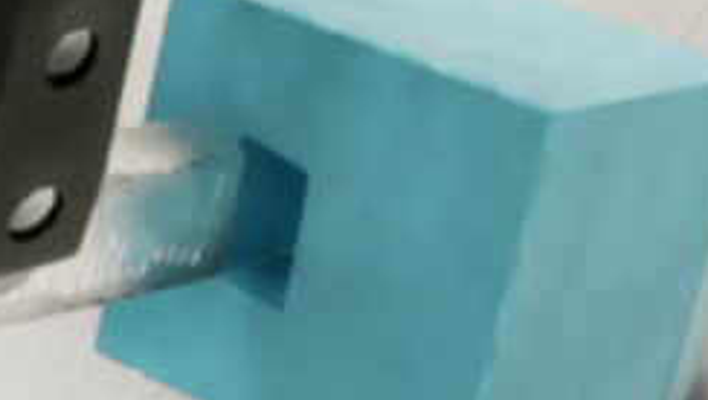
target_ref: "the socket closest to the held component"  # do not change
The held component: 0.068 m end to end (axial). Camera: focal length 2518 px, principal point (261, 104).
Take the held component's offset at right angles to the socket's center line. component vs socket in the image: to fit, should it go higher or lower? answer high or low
low
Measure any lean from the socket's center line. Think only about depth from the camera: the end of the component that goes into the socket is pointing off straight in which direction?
Toward the camera
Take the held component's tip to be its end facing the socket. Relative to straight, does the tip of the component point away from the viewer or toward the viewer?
toward
